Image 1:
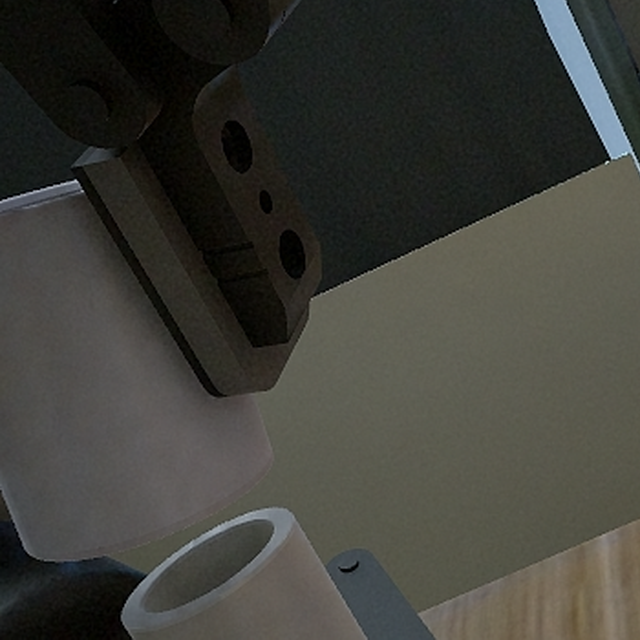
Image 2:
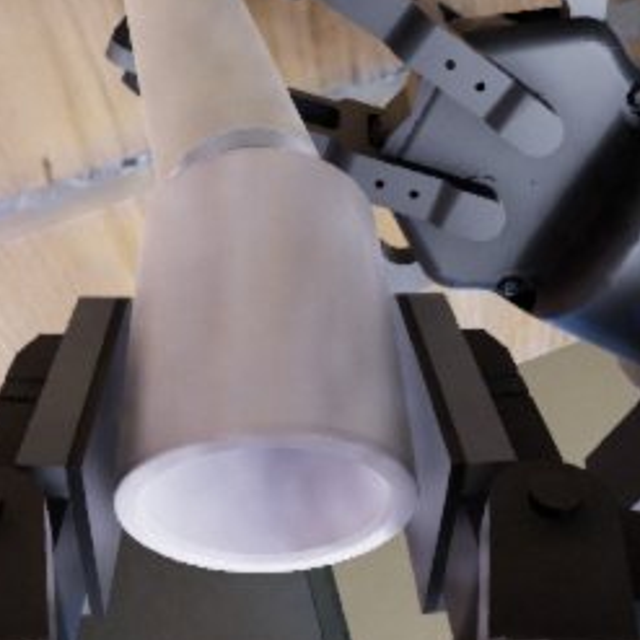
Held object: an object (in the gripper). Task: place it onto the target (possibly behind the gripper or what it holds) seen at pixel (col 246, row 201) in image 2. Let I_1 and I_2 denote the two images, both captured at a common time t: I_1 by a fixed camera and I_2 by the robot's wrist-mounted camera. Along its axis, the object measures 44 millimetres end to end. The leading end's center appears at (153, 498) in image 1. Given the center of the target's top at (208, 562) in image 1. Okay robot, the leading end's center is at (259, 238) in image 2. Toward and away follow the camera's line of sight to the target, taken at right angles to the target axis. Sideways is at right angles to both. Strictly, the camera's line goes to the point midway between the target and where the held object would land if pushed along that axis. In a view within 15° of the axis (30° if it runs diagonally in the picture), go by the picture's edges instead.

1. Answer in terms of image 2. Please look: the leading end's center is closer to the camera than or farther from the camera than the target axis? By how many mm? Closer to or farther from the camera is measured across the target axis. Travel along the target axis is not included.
closer, 2.9 mm

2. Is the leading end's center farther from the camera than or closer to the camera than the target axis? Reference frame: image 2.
closer

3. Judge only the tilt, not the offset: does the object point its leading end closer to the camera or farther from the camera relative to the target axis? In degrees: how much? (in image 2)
closer, 2°

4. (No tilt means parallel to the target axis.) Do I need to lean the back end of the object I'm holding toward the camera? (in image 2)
Yes.
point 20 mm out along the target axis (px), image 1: (136, 446)
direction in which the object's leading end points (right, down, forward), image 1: [0.24, 0.94, 0.24]
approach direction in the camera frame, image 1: [0.42, 0.87, 0.26]
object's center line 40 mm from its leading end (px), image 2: (265, 485)
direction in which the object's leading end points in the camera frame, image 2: [0.04, -0.68, 0.73]
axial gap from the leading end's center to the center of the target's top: 12.9 mm
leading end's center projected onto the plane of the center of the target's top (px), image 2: (242, 186)
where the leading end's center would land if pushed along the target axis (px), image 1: (200, 574)

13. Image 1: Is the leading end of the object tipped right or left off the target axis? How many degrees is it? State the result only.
left, 10°
